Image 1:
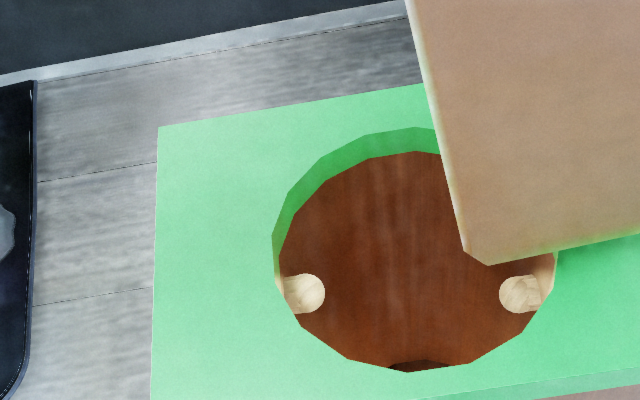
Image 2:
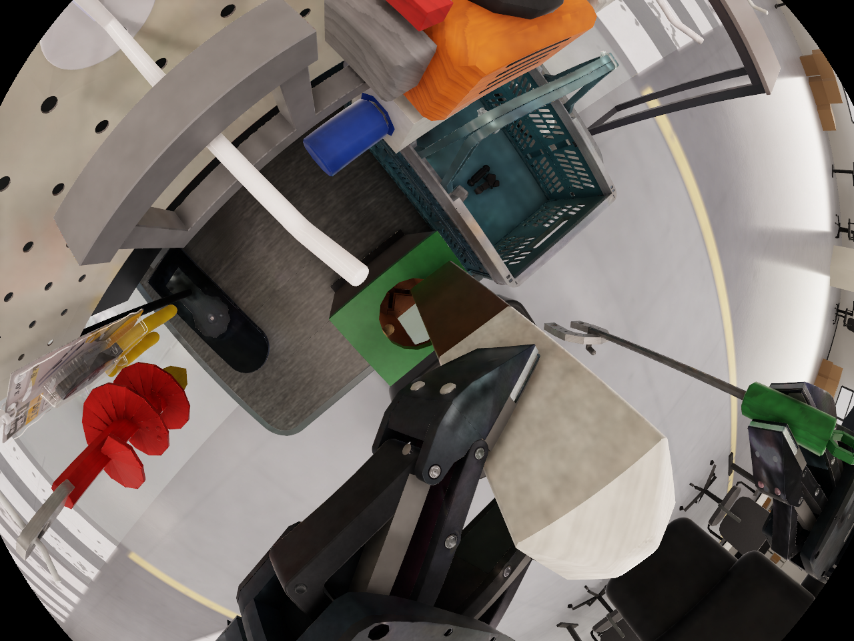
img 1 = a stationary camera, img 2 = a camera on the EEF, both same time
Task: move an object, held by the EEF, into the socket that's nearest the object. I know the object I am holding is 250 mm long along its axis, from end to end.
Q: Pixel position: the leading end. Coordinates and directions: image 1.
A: (543, 173)

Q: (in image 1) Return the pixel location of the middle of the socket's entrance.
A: (410, 237)

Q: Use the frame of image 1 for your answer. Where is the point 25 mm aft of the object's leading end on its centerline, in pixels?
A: (540, 102)

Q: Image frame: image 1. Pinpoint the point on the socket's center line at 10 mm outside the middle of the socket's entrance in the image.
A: (409, 213)

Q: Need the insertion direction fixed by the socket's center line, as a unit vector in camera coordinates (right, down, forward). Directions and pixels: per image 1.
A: [0.13, 0.57, 0.81]

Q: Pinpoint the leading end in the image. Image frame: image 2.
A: (443, 292)

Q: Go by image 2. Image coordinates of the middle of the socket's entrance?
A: (415, 314)

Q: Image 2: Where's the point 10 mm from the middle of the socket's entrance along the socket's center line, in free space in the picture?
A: (417, 317)

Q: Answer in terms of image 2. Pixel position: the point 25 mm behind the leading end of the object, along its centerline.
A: (449, 300)

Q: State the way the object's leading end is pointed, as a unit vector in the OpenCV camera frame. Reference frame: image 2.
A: [-0.15, -0.33, 0.93]

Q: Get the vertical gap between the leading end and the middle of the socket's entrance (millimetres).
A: 12.0

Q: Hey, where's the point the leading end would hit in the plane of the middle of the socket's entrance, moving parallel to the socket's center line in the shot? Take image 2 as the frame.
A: (439, 290)

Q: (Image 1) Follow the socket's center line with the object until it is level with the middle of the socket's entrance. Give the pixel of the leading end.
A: (537, 203)

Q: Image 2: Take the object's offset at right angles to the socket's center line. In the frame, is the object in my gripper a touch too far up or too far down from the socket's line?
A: up

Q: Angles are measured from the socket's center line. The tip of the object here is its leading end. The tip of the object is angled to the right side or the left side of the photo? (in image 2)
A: It is angled to the right side.

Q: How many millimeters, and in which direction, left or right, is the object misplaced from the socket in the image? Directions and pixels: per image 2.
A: 22.2 mm, right

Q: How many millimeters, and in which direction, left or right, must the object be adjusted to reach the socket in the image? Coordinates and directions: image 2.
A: 22.2 mm, left

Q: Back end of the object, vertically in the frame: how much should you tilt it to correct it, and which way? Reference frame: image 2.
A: 6°, up

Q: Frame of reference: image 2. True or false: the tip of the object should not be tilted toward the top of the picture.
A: True

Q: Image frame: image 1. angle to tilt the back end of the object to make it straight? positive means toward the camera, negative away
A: -4°

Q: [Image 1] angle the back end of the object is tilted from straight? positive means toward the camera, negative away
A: +4°

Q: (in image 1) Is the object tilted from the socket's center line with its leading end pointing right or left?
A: right

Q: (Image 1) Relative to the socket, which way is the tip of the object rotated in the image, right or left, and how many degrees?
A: Right, 7 degrees
